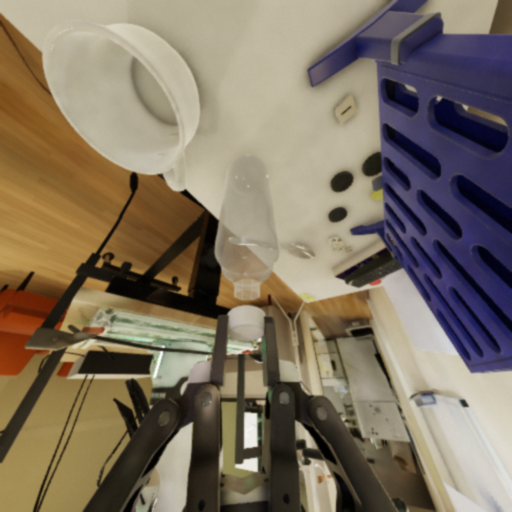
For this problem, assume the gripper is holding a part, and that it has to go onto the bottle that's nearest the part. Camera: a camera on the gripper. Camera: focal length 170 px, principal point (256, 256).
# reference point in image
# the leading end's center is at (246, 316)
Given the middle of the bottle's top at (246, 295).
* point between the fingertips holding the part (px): (246, 320)
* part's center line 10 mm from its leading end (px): (246, 329)
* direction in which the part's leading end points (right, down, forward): [-0.03, -0.64, 0.76]
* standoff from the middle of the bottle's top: 18.6 mm
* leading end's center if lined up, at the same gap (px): (246, 318)
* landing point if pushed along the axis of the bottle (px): (246, 292)
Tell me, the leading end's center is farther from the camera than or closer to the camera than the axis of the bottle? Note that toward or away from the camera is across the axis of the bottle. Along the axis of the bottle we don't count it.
closer
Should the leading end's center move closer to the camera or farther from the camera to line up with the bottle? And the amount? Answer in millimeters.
4.4 mm farther
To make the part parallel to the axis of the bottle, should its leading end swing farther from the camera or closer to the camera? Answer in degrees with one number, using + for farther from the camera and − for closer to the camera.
-13
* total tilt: 13°
